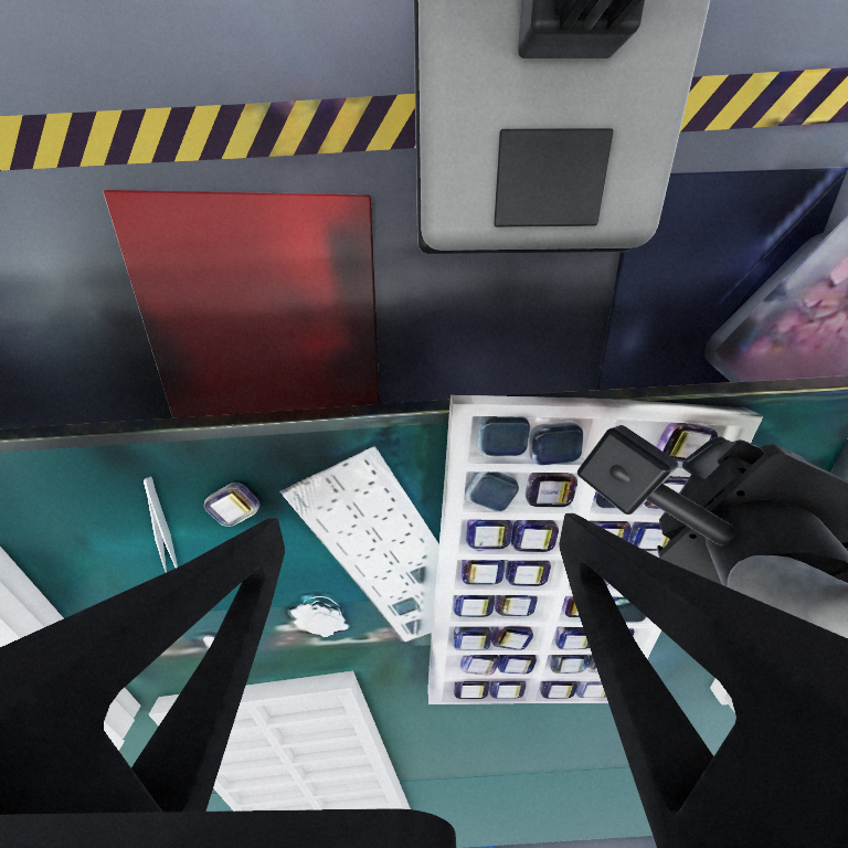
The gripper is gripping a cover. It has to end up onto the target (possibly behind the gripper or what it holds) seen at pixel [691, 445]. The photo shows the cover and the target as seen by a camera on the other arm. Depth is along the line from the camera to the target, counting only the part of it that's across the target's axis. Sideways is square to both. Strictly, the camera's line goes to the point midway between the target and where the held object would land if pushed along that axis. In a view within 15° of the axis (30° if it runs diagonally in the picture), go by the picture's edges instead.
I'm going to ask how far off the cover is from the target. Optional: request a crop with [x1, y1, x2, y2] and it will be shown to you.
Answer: [640, 390, 770, 520]
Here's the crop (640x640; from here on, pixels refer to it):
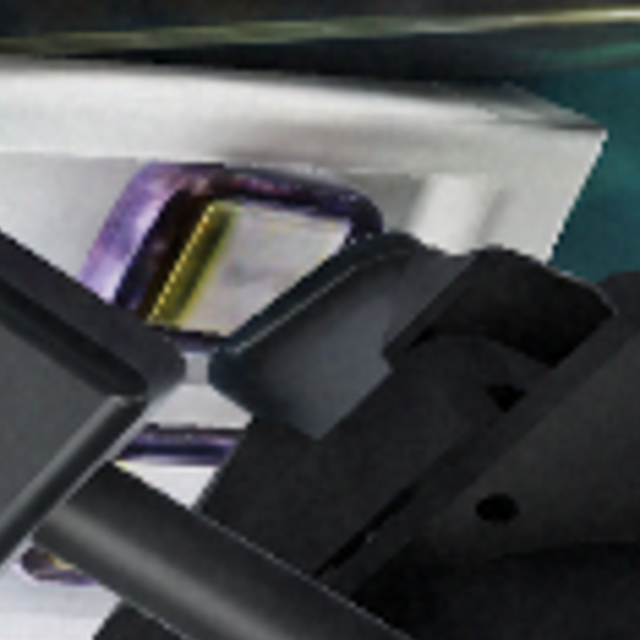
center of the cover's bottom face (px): (346,341)
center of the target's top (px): (251,275)
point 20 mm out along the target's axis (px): (331,328)
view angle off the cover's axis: 60 degrees
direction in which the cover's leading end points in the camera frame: [-0.14, -0.57, 0.81]
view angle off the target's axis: 46 degrees
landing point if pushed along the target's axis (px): (238,268)

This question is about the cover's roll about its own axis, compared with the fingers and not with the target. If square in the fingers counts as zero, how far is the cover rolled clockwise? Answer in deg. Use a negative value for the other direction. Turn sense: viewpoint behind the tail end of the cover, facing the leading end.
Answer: 16

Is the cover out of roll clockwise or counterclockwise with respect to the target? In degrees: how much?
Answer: 24 degrees clockwise

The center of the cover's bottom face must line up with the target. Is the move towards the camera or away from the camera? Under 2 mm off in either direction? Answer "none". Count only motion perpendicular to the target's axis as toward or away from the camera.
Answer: away

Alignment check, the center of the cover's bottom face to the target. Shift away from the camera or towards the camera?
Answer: away

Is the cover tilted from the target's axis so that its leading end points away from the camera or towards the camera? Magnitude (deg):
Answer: 11 degrees towards

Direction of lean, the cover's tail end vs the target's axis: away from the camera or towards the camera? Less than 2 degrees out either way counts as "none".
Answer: away

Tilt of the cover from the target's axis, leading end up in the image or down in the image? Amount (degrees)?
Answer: 5 degrees up

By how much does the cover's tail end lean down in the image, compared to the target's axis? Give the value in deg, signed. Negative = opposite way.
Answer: 5
